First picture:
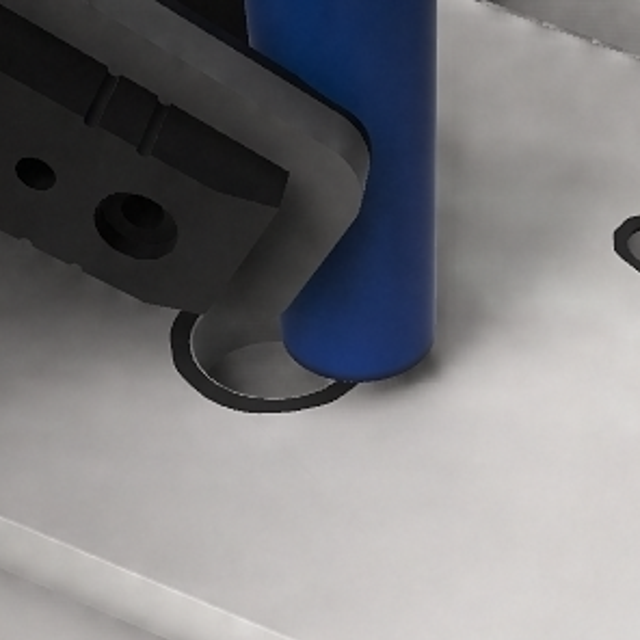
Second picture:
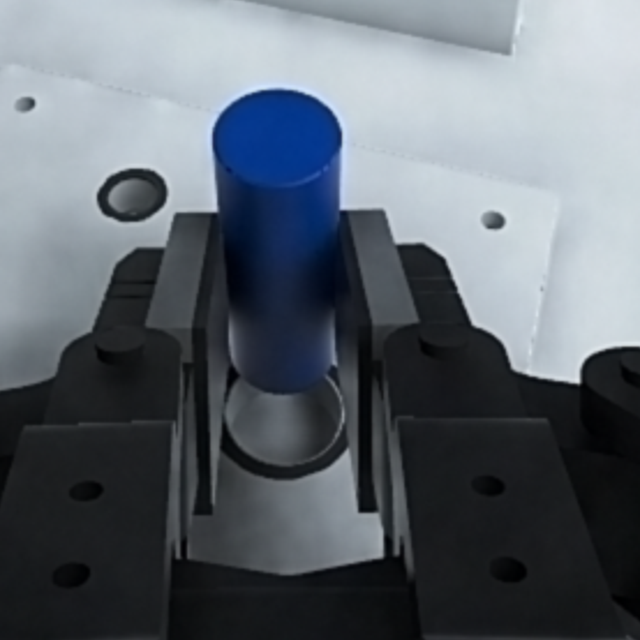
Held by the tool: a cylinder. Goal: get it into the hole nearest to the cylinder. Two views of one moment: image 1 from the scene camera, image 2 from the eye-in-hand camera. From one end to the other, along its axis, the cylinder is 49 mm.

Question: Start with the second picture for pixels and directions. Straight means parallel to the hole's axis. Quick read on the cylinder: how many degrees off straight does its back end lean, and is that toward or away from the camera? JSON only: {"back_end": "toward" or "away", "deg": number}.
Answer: {"back_end": "toward", "deg": 3}
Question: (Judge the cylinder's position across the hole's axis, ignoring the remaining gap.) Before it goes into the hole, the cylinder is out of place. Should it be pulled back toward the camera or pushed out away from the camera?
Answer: Pulled back
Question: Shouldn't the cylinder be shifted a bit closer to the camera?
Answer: Yes
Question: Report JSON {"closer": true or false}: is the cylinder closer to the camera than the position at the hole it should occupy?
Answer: {"closer": false}
